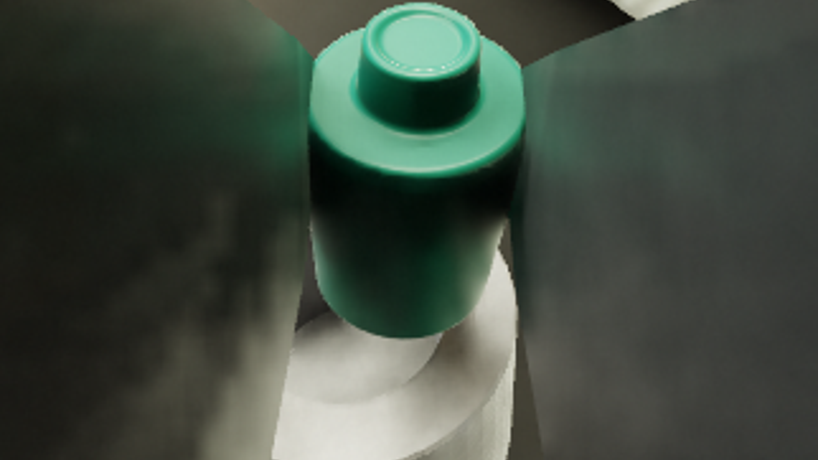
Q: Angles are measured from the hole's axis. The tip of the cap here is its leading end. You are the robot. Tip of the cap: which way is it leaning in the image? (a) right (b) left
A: b

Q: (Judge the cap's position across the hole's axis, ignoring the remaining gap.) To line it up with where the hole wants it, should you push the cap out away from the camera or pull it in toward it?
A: Push out

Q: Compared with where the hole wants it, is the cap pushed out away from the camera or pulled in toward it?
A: Pulled in

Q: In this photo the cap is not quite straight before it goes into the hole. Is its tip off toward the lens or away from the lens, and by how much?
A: Toward the lens, 5°

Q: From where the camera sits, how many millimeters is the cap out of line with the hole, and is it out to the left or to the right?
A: 6 mm, to the right

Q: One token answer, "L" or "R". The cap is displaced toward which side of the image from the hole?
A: R
